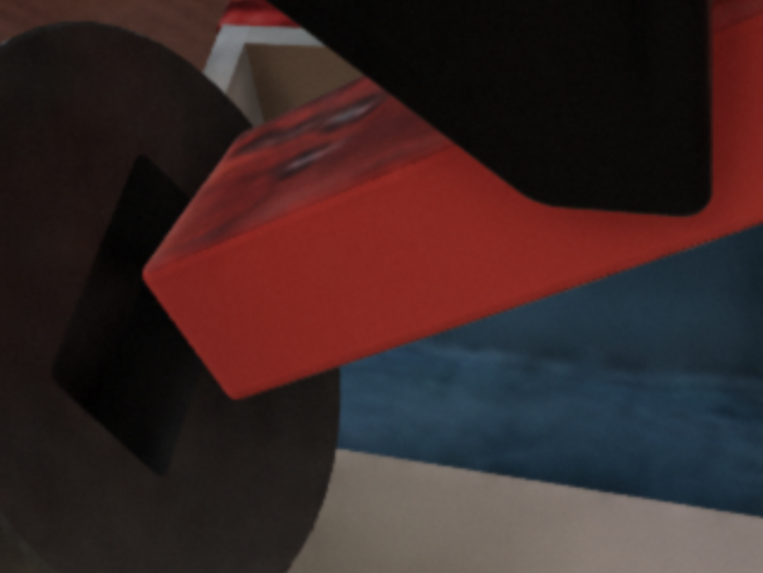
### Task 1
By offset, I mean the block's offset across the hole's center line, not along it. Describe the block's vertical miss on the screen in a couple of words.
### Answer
Too far up
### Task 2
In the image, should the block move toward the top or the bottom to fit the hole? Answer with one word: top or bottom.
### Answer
bottom
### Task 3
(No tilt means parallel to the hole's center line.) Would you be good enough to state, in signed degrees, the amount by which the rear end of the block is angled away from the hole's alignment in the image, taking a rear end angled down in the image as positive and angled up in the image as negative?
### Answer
-6°
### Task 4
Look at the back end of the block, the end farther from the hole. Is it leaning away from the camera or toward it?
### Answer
Away
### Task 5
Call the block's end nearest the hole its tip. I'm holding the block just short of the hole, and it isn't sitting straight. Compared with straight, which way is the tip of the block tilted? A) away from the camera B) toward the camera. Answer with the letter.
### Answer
B
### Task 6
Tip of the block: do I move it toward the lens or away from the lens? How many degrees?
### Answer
Away from the lens, 3°
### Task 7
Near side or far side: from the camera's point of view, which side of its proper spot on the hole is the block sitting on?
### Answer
Far side
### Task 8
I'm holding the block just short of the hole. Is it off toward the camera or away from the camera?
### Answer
It's off away from the camera.
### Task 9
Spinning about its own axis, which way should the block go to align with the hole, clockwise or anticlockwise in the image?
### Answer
It should go anticlockwise.
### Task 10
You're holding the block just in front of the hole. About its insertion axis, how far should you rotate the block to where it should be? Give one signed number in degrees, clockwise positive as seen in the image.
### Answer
-17°
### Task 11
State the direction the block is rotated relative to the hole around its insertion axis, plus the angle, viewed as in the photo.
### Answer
clockwise, 17°
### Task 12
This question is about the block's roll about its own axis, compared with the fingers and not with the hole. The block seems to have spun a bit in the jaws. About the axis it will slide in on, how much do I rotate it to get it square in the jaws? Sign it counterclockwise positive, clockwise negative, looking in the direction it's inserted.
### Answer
5°
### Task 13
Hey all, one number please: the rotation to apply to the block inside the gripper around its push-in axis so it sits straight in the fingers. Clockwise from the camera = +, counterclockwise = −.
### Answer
-5°
